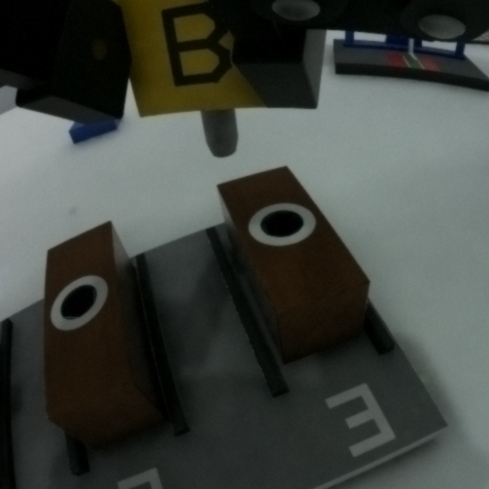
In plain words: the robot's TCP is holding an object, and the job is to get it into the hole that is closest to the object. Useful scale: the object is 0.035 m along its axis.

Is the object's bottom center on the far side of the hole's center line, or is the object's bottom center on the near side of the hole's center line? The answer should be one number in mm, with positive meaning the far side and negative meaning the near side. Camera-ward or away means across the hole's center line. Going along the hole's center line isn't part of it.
4.5
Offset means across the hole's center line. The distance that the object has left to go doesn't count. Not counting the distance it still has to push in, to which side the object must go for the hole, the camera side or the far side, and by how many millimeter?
To the camera side, 4.5 mm.
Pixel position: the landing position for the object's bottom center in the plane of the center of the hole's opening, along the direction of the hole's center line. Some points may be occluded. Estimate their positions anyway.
[236, 217]
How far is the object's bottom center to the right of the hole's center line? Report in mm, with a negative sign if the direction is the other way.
-9.3
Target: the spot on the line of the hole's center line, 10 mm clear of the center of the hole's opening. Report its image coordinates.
[278, 184]
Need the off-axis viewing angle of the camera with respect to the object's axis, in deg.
63
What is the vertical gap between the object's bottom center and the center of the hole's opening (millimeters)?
16.5
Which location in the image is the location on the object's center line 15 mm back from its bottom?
[213, 80]
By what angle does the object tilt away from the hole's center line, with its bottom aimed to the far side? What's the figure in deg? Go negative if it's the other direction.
-1
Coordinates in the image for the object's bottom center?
[224, 152]
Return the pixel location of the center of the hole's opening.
[282, 223]
